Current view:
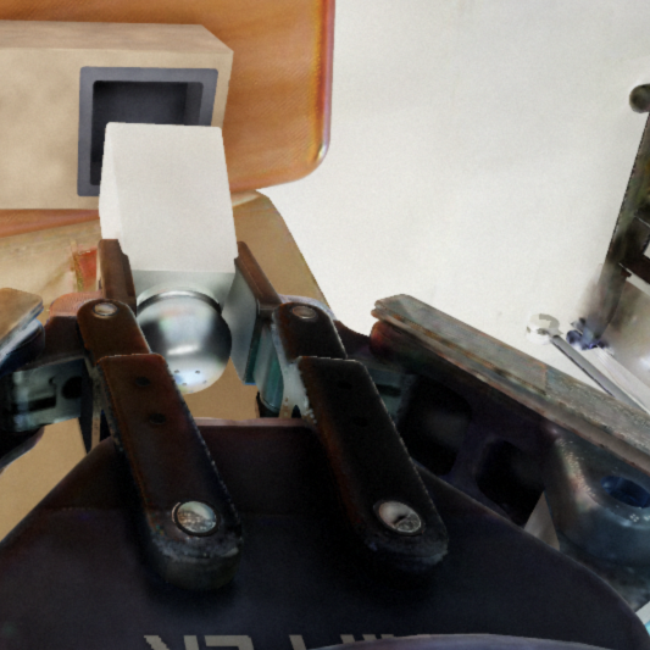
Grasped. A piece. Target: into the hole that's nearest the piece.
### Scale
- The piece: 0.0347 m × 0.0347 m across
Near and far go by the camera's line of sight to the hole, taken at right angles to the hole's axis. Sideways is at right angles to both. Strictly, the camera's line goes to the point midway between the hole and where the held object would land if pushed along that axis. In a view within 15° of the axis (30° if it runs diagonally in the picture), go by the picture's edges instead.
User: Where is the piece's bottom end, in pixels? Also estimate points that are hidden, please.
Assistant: (156, 169)
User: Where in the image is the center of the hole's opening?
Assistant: (144, 135)
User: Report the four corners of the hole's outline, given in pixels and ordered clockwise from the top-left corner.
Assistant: (93, 80), (203, 82), (190, 185), (89, 185)
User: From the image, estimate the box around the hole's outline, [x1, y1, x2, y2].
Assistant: [89, 80, 203, 185]
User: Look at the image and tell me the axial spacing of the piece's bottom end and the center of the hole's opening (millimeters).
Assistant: 13.3 mm
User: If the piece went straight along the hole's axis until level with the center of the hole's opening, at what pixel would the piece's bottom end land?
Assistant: (149, 154)
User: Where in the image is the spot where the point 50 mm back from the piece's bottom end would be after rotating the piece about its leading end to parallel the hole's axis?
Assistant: (188, 244)
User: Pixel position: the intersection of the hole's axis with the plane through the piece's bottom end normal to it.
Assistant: (150, 149)
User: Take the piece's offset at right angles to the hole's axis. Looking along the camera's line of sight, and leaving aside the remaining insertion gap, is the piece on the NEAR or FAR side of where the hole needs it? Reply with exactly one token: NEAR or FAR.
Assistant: FAR
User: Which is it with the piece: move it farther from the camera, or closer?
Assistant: Move it closer to the camera, 6.9 mm.
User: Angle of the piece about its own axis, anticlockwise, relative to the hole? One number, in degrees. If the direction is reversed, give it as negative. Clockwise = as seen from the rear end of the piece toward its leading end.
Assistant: -1
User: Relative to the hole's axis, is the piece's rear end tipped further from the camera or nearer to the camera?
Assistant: Further
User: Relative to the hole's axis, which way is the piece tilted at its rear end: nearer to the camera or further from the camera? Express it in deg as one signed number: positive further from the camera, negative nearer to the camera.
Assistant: 14
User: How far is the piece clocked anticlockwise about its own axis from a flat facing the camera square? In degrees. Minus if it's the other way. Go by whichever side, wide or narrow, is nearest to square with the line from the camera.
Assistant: -14
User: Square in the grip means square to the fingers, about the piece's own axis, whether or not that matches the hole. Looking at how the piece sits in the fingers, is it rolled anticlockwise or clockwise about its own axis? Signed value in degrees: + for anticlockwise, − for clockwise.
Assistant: -1
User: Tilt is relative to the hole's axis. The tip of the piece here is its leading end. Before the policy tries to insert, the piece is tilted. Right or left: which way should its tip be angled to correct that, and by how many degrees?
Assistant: Left, 10 degrees
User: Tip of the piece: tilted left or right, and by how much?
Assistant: Right by 10°
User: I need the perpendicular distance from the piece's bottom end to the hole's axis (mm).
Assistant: 6.9 mm
